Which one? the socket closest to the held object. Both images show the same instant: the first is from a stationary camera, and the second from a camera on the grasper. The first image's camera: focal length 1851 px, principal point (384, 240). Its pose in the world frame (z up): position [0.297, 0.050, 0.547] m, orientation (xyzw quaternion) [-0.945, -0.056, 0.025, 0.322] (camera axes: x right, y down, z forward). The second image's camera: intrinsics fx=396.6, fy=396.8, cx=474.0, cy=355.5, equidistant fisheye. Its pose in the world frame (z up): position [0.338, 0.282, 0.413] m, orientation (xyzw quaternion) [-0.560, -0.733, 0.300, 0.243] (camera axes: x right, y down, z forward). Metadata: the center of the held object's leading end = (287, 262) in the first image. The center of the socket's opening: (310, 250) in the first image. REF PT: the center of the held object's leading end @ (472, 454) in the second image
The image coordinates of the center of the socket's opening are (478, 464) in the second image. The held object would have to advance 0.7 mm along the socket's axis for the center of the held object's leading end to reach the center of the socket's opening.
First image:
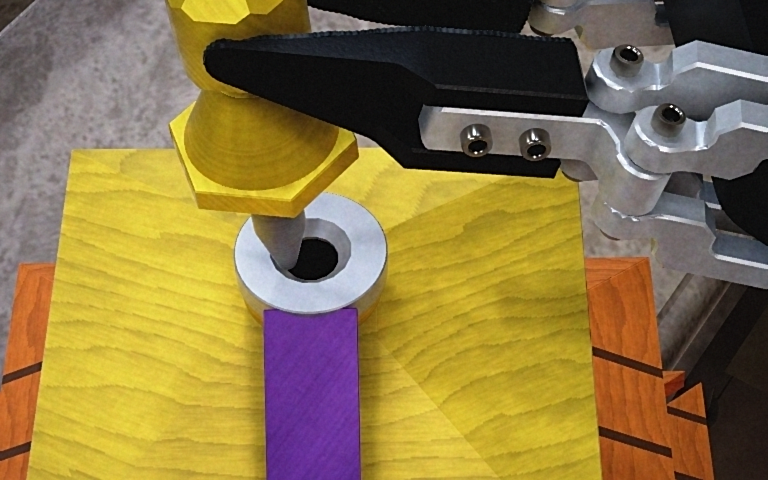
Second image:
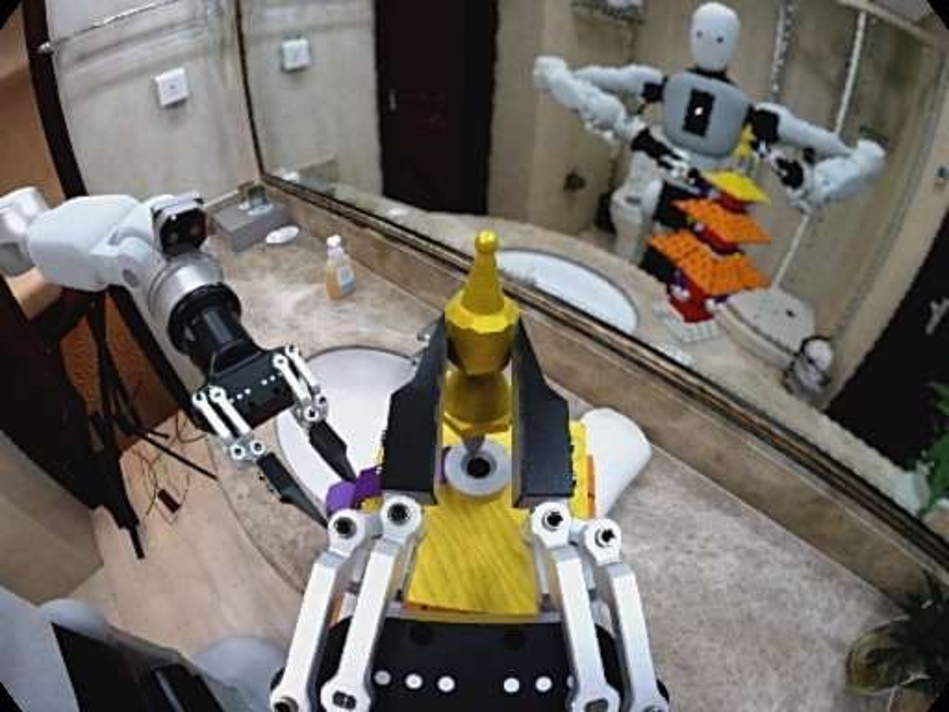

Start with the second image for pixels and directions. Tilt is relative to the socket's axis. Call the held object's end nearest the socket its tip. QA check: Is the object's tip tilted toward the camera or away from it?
The tip is tilted 4° toward the camera.
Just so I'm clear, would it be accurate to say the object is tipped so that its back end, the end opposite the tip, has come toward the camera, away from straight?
No
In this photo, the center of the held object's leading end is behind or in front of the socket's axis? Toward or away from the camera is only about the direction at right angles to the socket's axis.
Behind
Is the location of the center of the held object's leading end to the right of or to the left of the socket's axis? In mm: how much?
3.0 mm left
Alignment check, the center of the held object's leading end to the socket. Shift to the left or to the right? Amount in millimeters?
3.0 mm right
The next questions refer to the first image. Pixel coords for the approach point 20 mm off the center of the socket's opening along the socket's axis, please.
(306, 184)
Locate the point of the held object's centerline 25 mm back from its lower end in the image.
(270, 178)
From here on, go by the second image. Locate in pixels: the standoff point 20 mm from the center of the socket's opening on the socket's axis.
(480, 439)
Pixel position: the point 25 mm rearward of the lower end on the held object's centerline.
(474, 418)
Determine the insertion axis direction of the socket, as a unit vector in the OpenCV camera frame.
[-0.02, 0.71, 0.70]
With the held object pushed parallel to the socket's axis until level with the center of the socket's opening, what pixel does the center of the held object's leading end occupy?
(472, 455)
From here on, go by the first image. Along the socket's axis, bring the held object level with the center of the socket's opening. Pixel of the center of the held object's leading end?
(287, 264)
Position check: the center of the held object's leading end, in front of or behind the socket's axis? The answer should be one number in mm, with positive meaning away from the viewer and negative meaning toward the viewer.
-3.0
